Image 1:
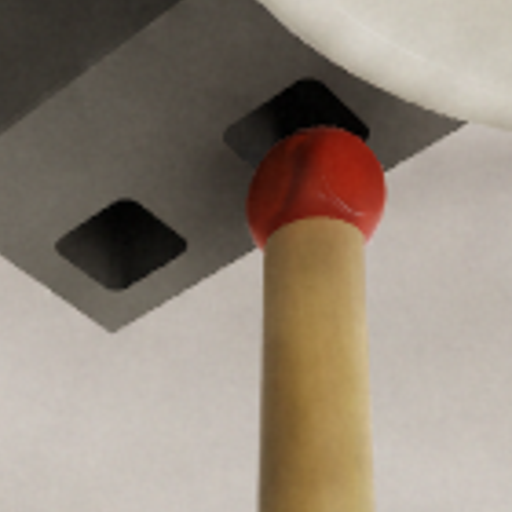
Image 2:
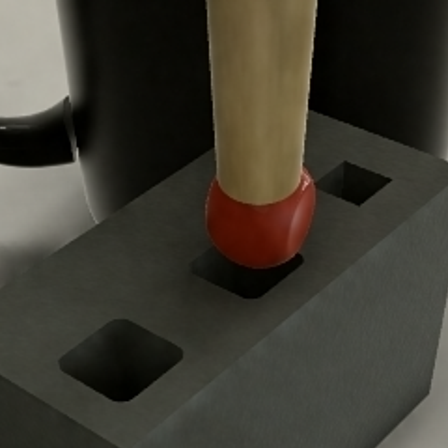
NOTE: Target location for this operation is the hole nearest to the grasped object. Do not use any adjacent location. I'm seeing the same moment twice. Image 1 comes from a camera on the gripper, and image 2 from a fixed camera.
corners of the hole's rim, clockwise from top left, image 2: (182, 268), (239, 226), (309, 258), (253, 303)
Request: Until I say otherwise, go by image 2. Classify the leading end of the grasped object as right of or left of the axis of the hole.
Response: right
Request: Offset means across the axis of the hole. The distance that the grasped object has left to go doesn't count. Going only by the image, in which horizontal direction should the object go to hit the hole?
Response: Leftward
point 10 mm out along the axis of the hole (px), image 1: (299, 205)
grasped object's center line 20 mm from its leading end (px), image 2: (261, 122)
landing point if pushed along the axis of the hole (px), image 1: (314, 132)
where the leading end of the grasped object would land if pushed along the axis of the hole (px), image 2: (259, 260)
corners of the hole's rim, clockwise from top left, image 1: (215, 135), (310, 71), (376, 135), (282, 193)
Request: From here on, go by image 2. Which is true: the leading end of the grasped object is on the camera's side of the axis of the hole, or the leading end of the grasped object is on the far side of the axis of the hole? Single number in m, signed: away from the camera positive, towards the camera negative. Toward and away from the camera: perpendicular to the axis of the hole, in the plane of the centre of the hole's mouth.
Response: +0.001
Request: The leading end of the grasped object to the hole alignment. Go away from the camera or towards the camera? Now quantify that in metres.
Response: 0.001 m towards
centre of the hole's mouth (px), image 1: (295, 135)
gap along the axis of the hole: 0.002 m
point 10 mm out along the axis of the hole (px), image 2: (245, 200)
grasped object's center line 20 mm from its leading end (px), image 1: (316, 310)
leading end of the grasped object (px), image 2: (259, 245)
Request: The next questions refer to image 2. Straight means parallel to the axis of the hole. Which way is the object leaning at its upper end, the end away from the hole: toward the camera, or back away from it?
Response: Toward the camera
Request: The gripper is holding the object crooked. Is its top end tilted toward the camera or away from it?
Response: toward
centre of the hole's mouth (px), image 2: (246, 263)
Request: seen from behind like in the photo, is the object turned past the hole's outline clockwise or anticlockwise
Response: anticlockwise
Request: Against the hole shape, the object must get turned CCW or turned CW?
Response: CW
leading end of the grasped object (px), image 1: (315, 149)
